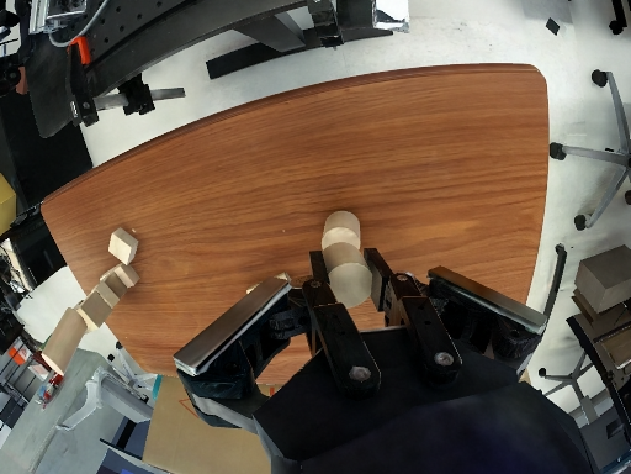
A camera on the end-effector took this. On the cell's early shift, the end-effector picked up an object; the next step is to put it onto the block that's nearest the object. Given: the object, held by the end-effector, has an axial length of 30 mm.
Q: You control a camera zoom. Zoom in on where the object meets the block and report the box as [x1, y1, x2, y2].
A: [280, 180, 410, 310]
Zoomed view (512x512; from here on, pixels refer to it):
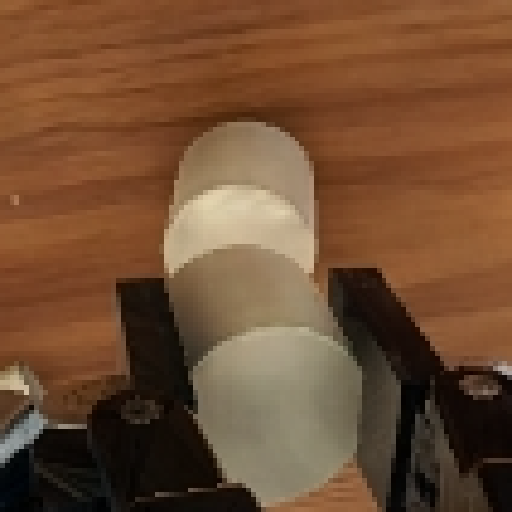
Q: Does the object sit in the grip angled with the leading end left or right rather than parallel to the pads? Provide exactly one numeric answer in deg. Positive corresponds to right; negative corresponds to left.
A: 0
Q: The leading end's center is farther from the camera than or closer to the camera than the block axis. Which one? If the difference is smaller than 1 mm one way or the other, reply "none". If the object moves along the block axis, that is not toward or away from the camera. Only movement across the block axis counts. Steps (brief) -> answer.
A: Leading end at (235, 326), block at (239, 255)
Gap along the axis ≈ 31.4 mm
Pushed straight on, it lands at (241, 230)
Its miss has a component of 25.1 px closer to the camera
Scale that way ≈ 4.7 px/mm
Offset = 25.1 / 4.7 = 5.3 mm
So: Closer
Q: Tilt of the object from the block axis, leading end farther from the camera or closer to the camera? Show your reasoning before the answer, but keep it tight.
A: Leading end at (235, 326)
30 mm back along its center line: (271, 420)
If it were straight, that would be at (227, 448)
The difference has a component of 26.3 px closer to the camera
At about 5.61 px/mm, that's 26.3 / 5.61 = 4.7 mm
Its back end leans asin(4.7 / 30) = 9° that way, so its leading end points farther from the camera
So: Farther
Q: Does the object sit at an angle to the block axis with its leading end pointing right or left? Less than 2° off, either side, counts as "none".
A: Left
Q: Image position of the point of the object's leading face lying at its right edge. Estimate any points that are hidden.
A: (322, 324)
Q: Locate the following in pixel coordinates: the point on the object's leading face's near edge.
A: (238, 242)
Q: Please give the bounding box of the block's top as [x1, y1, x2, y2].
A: [163, 186, 316, 319]
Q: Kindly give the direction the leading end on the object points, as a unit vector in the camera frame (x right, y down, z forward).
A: [-0.09, -0.34, 0.93]
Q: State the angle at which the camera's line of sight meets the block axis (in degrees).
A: 31
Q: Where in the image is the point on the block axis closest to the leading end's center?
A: (233, 353)
